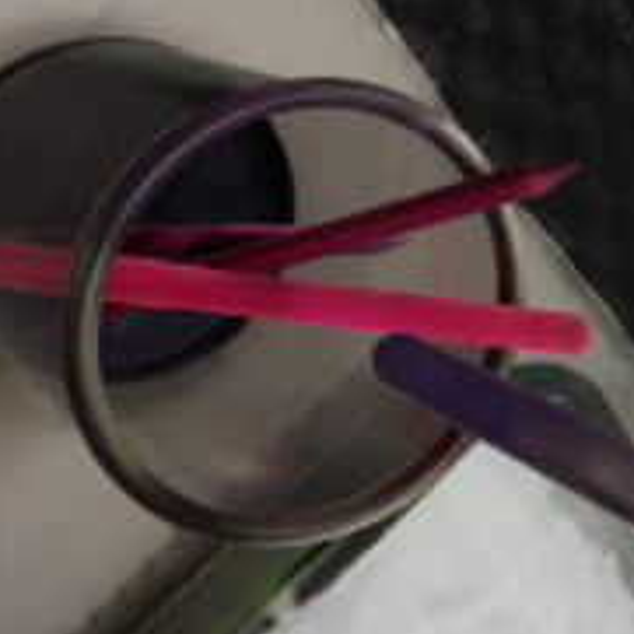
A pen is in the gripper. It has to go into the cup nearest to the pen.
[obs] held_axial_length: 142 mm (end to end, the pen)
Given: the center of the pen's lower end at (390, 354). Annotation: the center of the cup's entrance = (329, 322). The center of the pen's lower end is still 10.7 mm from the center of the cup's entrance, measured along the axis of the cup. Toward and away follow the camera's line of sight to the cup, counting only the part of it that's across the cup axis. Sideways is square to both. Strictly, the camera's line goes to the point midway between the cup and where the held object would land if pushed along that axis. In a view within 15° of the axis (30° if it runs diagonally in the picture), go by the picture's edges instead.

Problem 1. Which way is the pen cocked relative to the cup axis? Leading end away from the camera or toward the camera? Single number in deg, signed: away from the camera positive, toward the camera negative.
+1
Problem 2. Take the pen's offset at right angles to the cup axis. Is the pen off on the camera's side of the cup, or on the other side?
the other side
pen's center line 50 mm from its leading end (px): (547, 440)
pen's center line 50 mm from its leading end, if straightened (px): (550, 440)
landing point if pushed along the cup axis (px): (361, 338)
